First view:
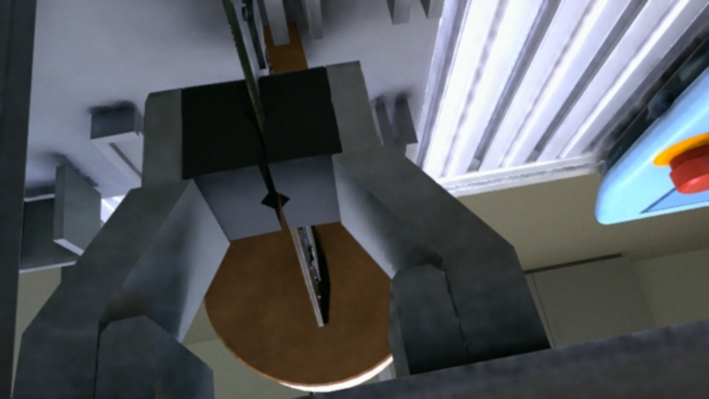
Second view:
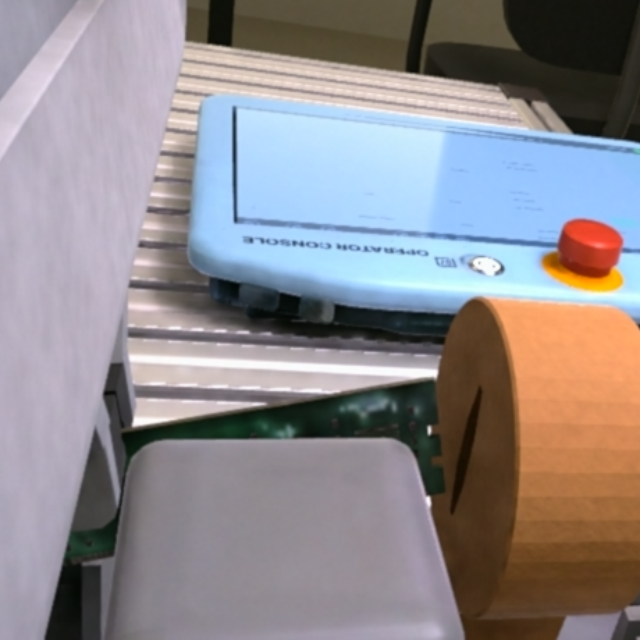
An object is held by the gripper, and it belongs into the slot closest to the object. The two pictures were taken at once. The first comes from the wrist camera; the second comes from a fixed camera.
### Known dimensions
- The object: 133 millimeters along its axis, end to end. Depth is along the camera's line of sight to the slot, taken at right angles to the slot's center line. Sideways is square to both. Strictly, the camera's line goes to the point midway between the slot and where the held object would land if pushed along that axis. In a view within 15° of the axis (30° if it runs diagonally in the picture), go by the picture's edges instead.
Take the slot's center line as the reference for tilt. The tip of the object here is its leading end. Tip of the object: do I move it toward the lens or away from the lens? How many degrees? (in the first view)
Away from the lens, 14°

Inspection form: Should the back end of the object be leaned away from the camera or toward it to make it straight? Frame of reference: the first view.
The back end should be leaned 14° toward the camera.

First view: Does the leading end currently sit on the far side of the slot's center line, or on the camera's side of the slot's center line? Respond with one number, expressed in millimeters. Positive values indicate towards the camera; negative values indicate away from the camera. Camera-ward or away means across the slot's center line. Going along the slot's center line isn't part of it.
4

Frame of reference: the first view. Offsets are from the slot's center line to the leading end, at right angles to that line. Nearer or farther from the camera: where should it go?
farther

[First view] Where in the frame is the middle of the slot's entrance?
[315, 265]

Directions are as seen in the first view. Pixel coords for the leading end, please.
[314, 275]

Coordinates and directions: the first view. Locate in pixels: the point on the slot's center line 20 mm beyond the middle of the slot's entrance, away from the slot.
[308, 243]

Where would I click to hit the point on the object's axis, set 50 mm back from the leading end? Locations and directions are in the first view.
[279, 147]

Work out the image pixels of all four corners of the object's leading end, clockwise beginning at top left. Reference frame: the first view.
[306, 230], [310, 229], [323, 325], [318, 326]

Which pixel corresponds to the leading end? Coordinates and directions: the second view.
[440, 436]

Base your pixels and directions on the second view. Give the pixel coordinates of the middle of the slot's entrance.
[465, 452]

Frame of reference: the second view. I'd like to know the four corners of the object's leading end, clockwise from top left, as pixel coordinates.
[433, 375], [434, 378], [445, 492], [444, 488]

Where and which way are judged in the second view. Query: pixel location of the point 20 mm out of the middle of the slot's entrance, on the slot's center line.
[367, 450]

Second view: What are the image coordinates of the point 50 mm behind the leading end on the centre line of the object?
[180, 484]

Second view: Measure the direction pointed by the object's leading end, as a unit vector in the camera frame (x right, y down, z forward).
[0.97, -0.16, 0.16]

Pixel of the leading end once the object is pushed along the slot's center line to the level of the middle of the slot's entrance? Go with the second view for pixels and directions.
[469, 437]

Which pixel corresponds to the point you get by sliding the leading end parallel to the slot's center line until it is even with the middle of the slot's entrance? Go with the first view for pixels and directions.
[316, 280]
